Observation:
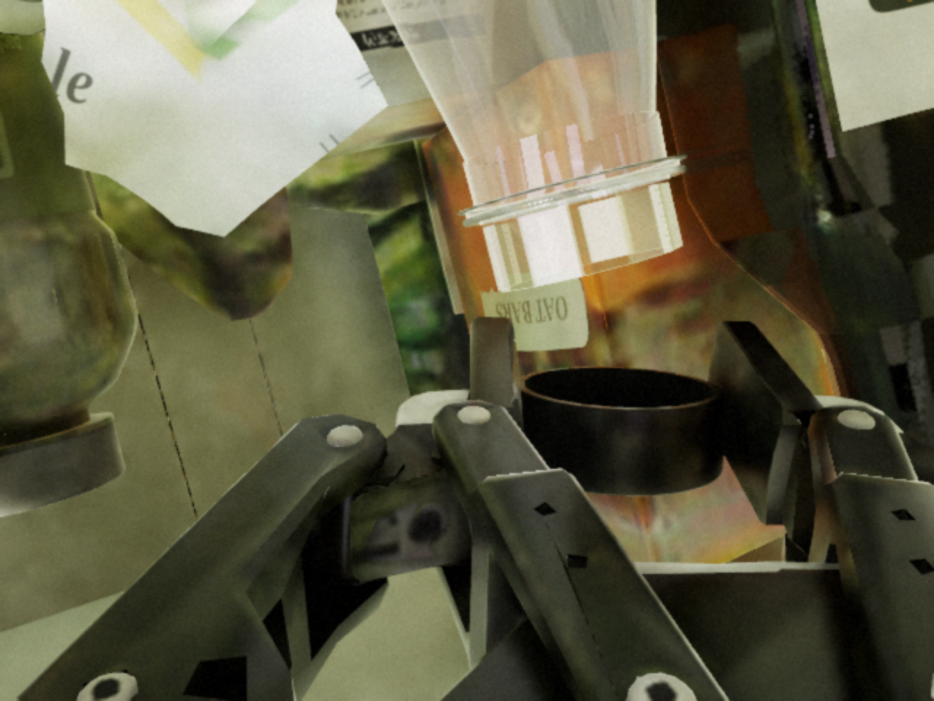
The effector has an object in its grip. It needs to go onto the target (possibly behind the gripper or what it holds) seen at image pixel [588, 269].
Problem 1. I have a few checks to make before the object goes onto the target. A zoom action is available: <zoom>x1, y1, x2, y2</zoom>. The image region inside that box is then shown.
<zoom>450, 150, 800, 500</zoom>
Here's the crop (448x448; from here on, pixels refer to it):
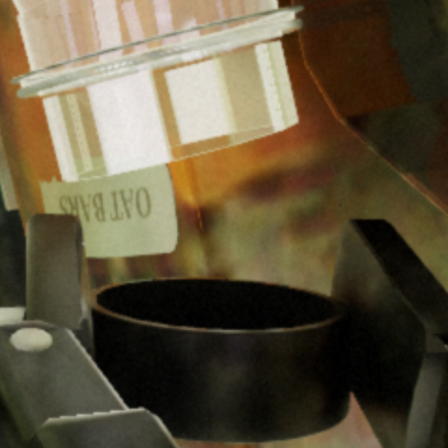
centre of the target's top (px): (177, 153)
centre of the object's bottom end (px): (214, 299)
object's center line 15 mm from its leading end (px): (212, 398)
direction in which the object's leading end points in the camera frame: [0.00, -0.98, -0.18]
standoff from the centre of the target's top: 22 mm
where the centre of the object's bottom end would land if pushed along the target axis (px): (181, 150)
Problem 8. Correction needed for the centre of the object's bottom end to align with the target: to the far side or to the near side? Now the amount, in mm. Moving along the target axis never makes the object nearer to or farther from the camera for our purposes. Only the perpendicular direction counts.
Unclear from this view: probably between 12 mm to the near side and 8 mm to the far side. A closer look or another angle would help.
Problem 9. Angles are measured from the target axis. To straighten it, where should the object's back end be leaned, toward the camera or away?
It should be leaned toward the camera.
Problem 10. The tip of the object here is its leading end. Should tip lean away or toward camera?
away
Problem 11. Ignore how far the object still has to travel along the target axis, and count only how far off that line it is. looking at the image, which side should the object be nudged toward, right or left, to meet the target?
left
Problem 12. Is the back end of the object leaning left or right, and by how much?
Left, 14°
